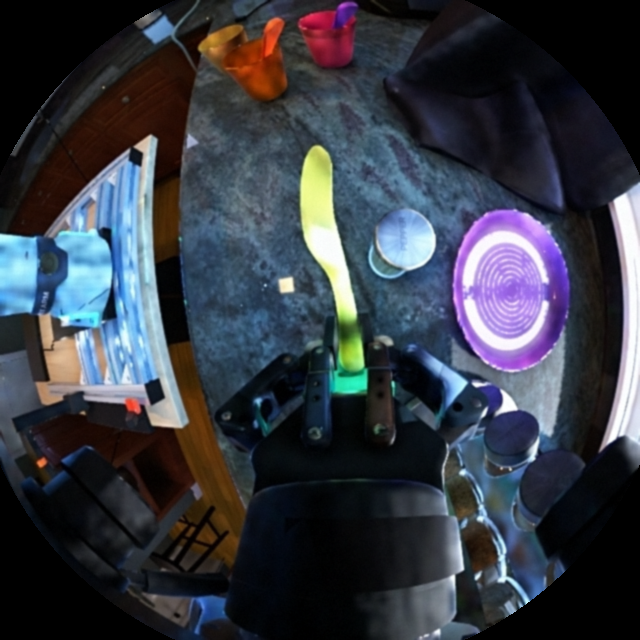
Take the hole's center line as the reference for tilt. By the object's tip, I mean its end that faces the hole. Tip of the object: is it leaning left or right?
Right.
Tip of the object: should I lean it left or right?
Left.
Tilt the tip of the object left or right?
Left
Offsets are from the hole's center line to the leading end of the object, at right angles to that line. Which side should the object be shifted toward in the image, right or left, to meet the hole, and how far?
Left, 3.8 mm
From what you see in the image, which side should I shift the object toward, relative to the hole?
The left
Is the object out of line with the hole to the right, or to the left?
right
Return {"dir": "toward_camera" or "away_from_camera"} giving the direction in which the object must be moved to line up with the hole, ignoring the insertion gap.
{"dir": "toward_camera"}
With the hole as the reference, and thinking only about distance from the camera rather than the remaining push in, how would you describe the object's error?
Further from the camera than the target
